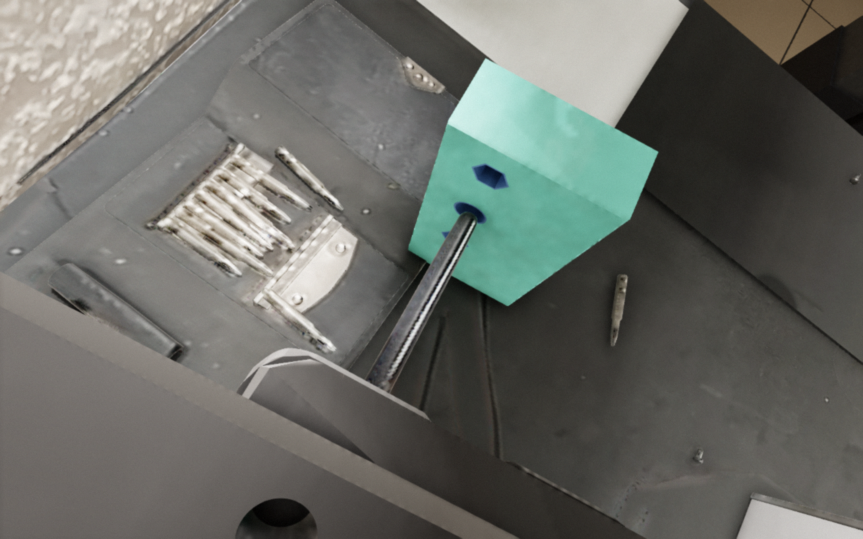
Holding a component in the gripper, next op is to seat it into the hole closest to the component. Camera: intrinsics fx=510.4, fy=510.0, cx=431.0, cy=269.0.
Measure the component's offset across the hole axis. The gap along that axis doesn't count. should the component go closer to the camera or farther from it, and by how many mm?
farther from the camera, 4 mm
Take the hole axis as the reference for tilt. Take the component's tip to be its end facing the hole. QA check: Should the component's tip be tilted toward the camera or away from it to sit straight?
The tip should be tilted 4° away from the camera.
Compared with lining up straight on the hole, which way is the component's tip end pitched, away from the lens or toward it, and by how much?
Toward the lens, 4°
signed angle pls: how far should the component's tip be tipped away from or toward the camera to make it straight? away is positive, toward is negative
+4°
